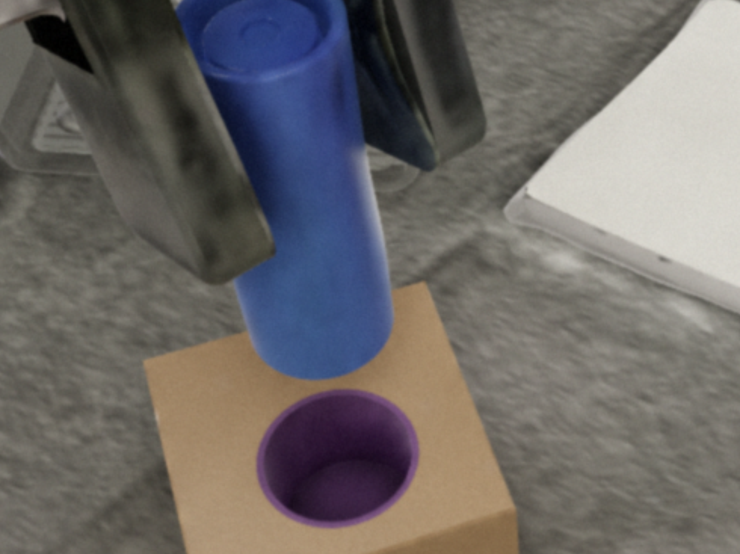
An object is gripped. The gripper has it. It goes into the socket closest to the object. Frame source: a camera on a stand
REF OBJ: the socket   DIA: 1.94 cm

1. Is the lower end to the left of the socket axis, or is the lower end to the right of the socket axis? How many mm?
Right, 1.8 mm
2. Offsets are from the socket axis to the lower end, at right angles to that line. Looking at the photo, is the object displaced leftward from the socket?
No
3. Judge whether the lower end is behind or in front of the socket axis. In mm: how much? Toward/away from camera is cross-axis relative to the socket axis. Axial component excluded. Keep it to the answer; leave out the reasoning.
Behind, 0.1 mm
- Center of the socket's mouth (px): (337, 456)
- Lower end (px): (321, 321)
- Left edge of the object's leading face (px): (249, 337)
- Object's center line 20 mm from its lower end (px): (296, 204)
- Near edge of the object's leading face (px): (335, 378)
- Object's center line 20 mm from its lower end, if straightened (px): (295, 204)
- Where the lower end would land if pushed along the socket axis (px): (351, 452)
